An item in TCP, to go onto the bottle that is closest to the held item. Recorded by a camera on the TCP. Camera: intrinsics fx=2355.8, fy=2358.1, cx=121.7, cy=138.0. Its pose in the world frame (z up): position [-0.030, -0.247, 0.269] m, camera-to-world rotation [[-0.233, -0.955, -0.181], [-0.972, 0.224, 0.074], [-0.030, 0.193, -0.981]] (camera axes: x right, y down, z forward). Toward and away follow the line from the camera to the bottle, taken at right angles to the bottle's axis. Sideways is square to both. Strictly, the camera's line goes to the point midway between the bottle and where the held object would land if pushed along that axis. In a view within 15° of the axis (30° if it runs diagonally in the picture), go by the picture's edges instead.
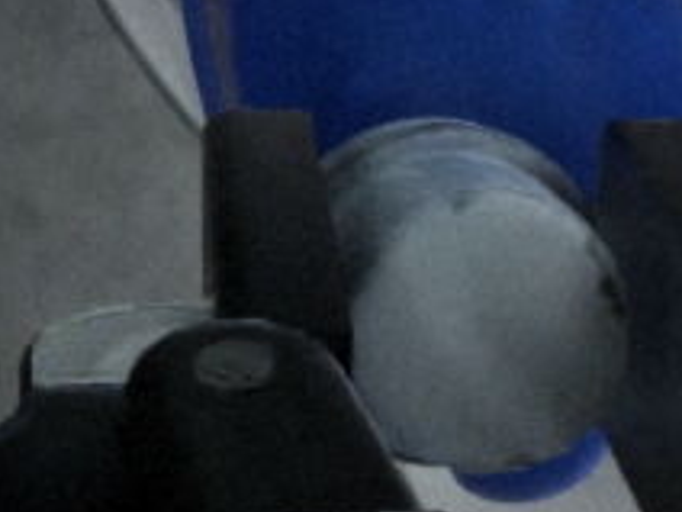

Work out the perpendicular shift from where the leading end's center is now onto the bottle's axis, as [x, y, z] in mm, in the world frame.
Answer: [1.3, -8.0, 0.0]

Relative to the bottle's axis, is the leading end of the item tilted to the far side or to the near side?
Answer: far side

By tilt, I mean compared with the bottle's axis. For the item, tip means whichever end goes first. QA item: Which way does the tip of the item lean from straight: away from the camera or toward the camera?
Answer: The tip leans 4° away from the camera.

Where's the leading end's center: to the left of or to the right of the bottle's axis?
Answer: left

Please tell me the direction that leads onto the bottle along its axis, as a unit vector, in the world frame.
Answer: [0.00, 0.00, -1.00]
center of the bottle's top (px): (516, 226)
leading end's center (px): (427, 283)
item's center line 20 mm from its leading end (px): (478, 323)
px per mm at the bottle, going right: 12.9
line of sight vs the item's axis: 13°
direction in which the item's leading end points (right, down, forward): [-0.05, -0.07, 1.00]
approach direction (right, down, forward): [0.03, -0.19, 0.98]
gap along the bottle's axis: 5.8 mm
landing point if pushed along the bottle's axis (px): (420, 265)
